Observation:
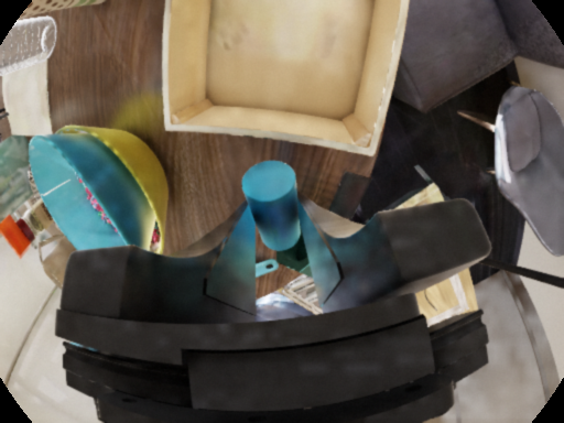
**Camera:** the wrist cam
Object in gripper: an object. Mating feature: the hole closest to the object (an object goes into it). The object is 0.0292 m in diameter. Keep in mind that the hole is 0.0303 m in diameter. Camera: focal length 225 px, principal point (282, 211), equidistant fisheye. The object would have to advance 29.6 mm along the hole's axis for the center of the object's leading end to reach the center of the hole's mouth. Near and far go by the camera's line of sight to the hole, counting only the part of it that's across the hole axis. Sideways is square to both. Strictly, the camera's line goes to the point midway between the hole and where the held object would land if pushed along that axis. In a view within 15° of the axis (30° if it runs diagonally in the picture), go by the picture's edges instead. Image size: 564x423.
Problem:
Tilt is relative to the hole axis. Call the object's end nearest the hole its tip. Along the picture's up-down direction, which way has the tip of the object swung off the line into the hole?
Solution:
Downward
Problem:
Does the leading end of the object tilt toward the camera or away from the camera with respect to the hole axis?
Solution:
away
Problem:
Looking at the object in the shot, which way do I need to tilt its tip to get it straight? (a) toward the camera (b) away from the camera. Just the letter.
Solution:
a
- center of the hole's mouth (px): (297, 243)
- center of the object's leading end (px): (280, 233)
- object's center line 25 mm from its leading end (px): (276, 214)
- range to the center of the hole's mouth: 19.2 cm
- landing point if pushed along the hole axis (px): (297, 244)
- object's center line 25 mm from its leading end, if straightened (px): (261, 220)
